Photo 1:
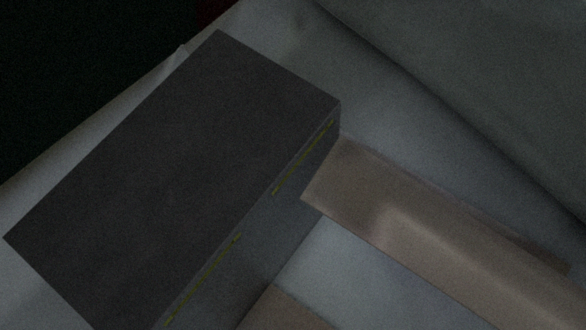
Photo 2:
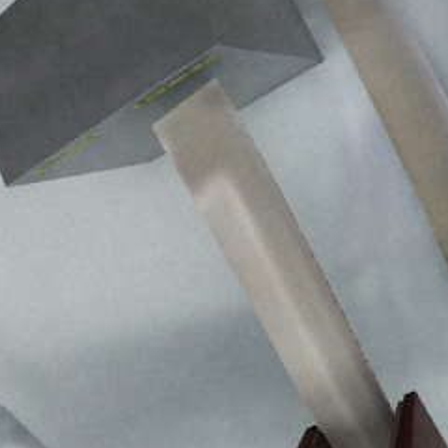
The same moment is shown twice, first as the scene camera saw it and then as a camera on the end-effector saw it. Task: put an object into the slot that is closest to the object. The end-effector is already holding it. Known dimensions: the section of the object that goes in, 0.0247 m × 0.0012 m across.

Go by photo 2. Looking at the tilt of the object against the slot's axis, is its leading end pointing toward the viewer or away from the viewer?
Toward

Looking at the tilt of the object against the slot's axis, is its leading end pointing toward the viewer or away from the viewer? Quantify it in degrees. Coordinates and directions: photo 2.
Toward, 2°

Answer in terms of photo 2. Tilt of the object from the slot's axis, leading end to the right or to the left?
Left

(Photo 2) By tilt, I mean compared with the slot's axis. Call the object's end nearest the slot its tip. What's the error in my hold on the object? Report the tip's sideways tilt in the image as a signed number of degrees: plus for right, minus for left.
-5°

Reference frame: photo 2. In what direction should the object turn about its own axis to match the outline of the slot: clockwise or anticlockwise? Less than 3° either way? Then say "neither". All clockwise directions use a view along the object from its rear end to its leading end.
neither
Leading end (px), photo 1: (319, 165)
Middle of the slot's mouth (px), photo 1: (303, 156)
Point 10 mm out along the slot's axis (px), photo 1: (330, 173)
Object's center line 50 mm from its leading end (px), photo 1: (468, 257)
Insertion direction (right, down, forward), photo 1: [-0.79, -0.53, 0.30]
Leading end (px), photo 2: (182, 100)
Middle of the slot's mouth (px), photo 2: (173, 83)
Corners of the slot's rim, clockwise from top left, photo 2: (137, 104), (206, 60), (210, 60), (142, 104)
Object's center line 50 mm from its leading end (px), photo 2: (271, 258)
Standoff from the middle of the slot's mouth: 6 mm
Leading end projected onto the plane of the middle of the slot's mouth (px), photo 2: (174, 82)
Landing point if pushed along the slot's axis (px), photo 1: (304, 155)
